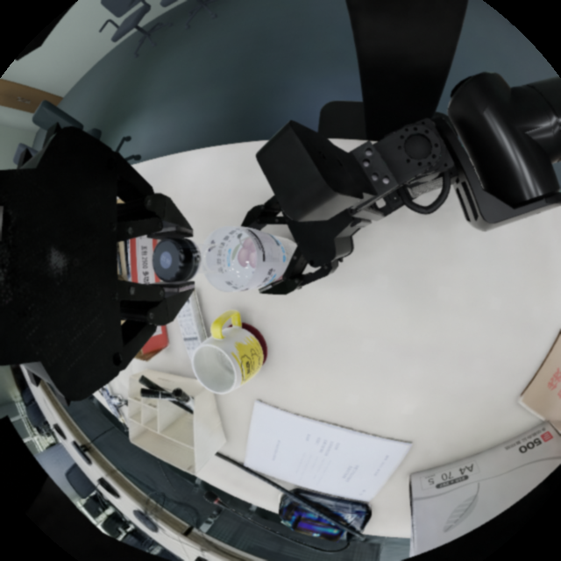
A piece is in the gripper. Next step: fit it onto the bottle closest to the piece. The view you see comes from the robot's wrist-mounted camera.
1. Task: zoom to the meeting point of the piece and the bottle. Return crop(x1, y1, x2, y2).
crop(140, 210, 240, 310)
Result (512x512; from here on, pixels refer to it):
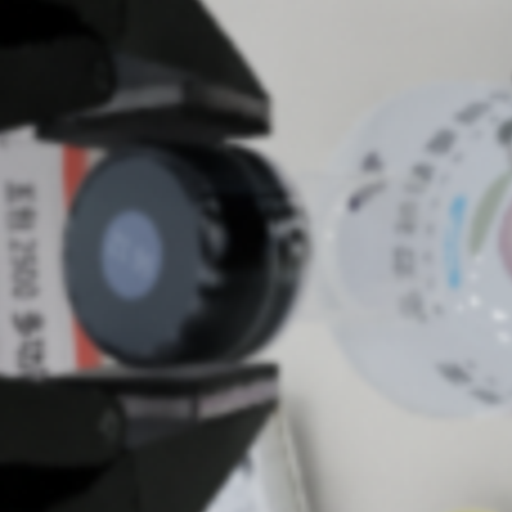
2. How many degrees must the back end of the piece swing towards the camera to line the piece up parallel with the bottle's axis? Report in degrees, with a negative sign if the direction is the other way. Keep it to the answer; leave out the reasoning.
-3
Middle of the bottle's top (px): (317, 246)
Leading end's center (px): (227, 252)
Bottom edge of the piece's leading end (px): (228, 363)
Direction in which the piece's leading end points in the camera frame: [0.29, -0.08, 0.95]
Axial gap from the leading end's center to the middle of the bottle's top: 23.2 mm
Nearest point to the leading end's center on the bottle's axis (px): (218, 247)
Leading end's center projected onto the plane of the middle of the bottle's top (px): (325, 251)
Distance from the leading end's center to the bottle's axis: 1.9 mm
